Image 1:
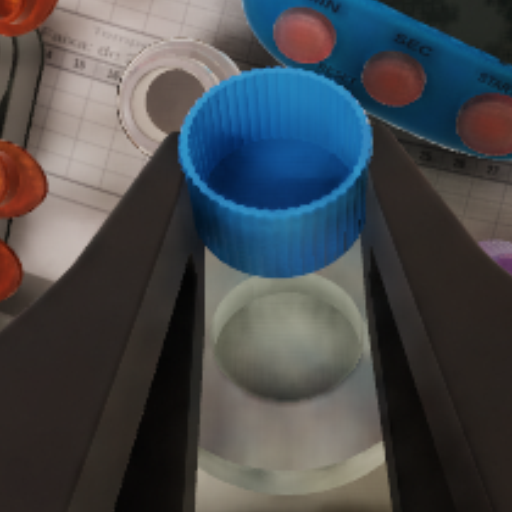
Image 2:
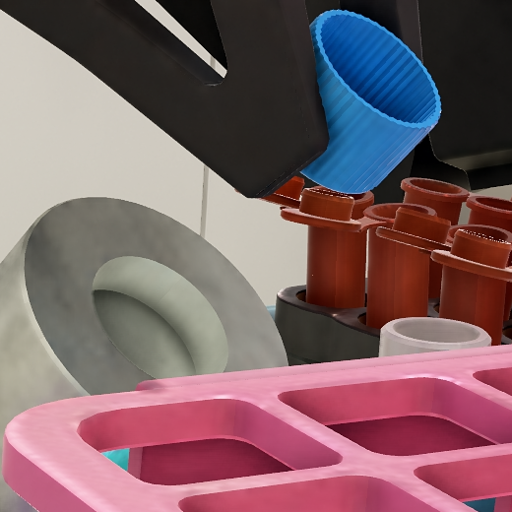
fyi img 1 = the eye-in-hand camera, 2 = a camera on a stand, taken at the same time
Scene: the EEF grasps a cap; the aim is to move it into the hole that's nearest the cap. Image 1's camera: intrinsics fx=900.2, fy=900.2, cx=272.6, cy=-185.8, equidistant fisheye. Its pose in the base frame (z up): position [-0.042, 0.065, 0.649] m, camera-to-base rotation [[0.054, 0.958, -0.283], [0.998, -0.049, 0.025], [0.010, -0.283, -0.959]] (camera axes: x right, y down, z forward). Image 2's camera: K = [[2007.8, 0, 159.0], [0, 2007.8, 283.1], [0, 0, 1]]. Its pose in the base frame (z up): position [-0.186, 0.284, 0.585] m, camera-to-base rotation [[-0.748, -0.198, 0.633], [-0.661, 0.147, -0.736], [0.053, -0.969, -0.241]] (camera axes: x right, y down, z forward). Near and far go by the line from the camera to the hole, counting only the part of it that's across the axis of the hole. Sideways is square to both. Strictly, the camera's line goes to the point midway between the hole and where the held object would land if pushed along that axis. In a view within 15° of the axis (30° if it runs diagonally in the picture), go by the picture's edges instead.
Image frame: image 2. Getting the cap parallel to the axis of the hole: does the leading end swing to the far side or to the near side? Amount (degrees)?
Far side, 1°

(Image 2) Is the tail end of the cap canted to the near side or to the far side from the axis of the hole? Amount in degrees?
Far side, 1°

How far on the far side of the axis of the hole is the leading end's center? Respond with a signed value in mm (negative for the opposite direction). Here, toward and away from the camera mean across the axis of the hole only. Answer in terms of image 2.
1

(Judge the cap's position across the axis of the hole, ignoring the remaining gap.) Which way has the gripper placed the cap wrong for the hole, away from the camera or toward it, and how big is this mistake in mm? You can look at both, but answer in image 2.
Away from the camera, 1 mm.

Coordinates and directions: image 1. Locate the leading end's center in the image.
(280, 206)

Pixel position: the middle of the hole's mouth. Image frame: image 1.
(286, 333)

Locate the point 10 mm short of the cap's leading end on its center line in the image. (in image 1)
(276, 159)

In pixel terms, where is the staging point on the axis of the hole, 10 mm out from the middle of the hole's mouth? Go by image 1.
(285, 306)

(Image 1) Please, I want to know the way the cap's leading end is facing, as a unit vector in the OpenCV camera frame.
[0.04, 0.84, 0.53]

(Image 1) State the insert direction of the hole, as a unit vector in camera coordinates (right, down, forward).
[0.03, 0.85, 0.53]

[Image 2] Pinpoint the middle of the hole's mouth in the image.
(161, 320)

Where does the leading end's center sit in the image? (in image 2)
(315, 137)

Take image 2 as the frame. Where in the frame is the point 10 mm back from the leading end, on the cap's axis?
(359, 89)

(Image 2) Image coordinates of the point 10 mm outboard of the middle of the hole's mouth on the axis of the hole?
(198, 280)

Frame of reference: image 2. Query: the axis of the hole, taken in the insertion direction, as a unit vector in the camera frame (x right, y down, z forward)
[-0.54, 0.59, 0.60]

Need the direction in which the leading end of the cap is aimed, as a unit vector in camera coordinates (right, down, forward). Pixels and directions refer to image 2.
[-0.54, 0.60, 0.59]

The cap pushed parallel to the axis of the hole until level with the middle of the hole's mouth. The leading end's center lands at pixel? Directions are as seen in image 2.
(156, 311)

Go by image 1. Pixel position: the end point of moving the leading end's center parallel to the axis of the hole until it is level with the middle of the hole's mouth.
(286, 343)
